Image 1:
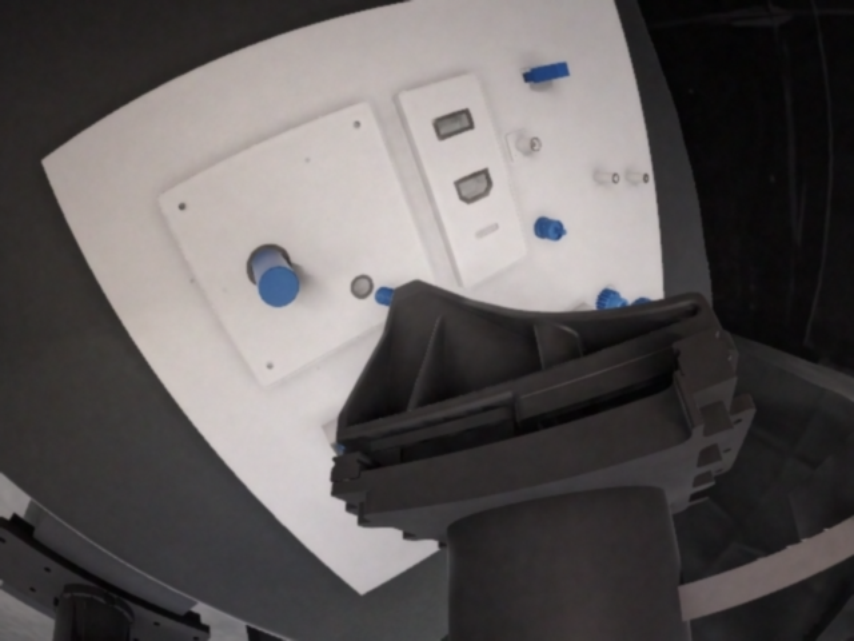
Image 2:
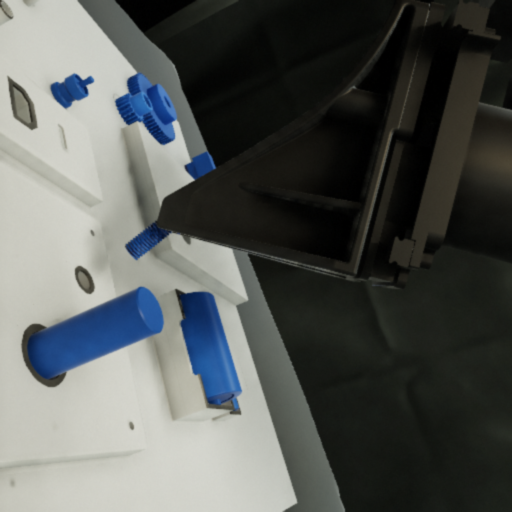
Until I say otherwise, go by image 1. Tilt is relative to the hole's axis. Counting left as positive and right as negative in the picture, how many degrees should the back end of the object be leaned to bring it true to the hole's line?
17°

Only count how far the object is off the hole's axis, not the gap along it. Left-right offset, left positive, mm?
-2.0 mm

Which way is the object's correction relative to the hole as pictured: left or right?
Left

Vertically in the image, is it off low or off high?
High

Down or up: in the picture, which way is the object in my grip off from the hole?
up
